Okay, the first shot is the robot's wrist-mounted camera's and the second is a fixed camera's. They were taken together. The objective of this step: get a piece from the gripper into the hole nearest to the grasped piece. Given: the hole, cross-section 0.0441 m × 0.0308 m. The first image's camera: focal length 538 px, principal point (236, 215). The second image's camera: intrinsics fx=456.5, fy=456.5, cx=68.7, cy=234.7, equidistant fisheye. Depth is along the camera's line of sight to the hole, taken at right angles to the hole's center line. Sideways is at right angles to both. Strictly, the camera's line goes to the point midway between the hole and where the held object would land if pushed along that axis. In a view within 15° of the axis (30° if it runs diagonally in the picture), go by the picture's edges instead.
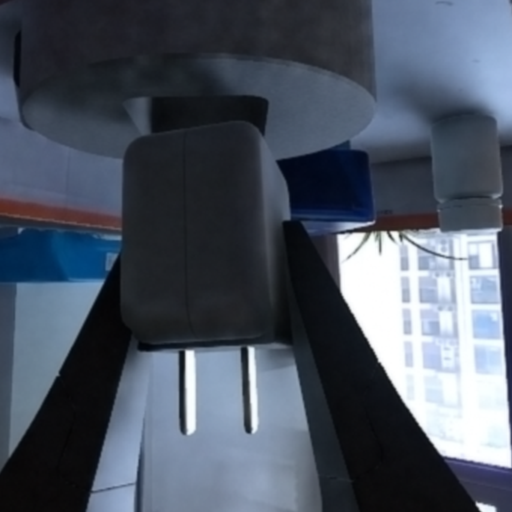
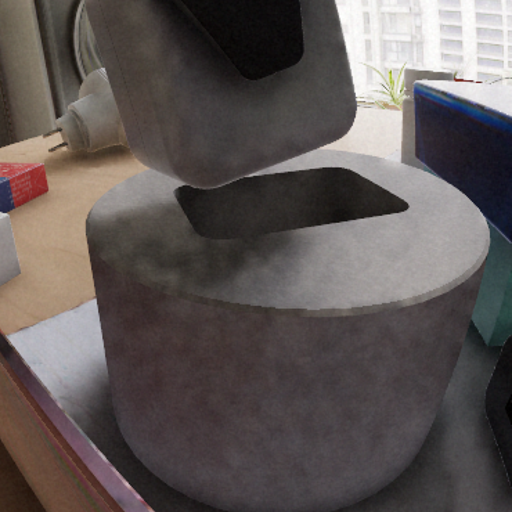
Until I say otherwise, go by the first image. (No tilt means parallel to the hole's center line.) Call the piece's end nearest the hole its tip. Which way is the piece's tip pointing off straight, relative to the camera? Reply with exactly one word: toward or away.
away
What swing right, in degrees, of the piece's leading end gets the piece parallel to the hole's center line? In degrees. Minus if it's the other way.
1
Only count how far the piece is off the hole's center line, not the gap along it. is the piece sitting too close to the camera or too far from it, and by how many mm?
too close to the camera, 7.2 mm
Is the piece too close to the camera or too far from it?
Too close
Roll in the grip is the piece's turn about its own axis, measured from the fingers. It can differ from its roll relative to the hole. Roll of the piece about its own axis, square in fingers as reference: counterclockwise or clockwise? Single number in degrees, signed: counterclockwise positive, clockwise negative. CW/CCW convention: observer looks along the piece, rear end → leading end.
15
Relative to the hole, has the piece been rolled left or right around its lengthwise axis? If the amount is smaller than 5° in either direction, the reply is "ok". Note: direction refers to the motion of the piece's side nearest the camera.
left
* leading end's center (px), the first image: (213, 155)
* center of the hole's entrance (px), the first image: (201, 128)
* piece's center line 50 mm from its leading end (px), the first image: (222, 386)
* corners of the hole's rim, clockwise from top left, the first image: (117, 97), (270, 94), (262, 149), (153, 151)
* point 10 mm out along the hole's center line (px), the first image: (202, 168)
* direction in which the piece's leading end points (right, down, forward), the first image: [-0.04, -0.96, 0.28]
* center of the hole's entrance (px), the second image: (288, 196)
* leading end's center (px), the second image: (249, 154)
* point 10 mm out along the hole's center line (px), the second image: (287, 147)
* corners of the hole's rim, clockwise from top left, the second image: (169, 186), (342, 165), (419, 209), (201, 243)
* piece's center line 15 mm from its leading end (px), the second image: (232, 80)
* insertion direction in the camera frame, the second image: [0.16, 0.91, 0.38]
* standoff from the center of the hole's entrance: 8.4 mm
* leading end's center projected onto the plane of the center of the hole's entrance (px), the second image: (251, 195)
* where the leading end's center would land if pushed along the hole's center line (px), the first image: (213, 118)
